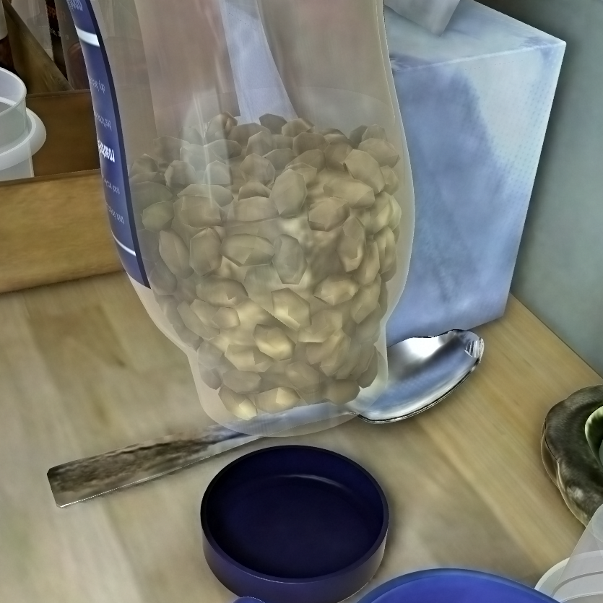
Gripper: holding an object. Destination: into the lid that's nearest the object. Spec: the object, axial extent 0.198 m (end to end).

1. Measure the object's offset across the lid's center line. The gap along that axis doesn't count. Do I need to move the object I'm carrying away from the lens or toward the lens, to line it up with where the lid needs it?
I need to move it toward the lens.

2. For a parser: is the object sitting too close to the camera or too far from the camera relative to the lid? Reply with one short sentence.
It is too far from the camera.

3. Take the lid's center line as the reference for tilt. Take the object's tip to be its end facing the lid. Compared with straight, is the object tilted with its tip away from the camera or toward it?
It's tilted with its tip toward the camera.

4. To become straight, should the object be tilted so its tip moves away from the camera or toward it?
It should be tilted so its tip moves away from the camera.

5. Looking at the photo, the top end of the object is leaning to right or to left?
left

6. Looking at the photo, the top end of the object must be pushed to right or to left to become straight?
right

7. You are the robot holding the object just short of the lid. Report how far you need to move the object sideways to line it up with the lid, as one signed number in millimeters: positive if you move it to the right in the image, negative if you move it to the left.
+3 mm
